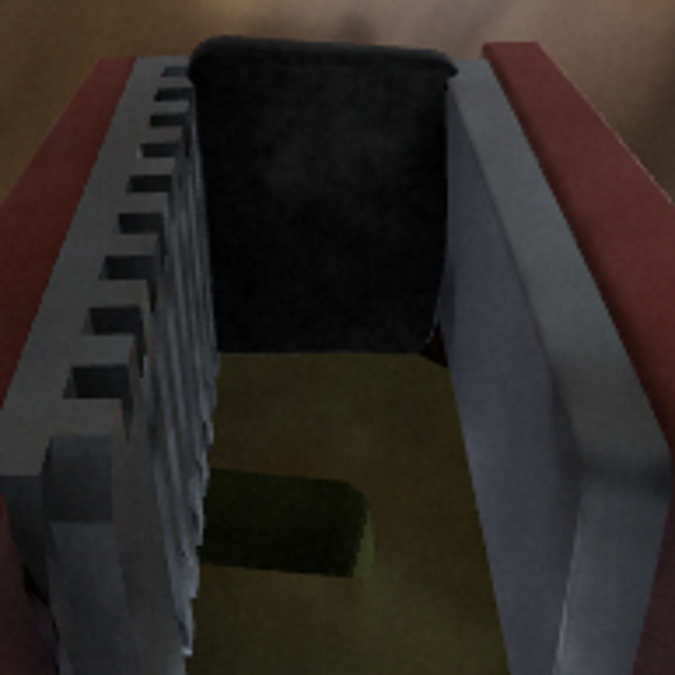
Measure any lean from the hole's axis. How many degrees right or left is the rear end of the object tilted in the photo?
6° left.

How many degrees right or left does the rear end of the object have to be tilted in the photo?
6° right.

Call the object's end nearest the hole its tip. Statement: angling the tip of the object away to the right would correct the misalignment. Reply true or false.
false

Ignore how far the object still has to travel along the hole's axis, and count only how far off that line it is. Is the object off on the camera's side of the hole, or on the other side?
the other side

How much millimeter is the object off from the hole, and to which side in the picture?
4.2 mm to the right

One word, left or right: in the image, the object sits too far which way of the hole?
right
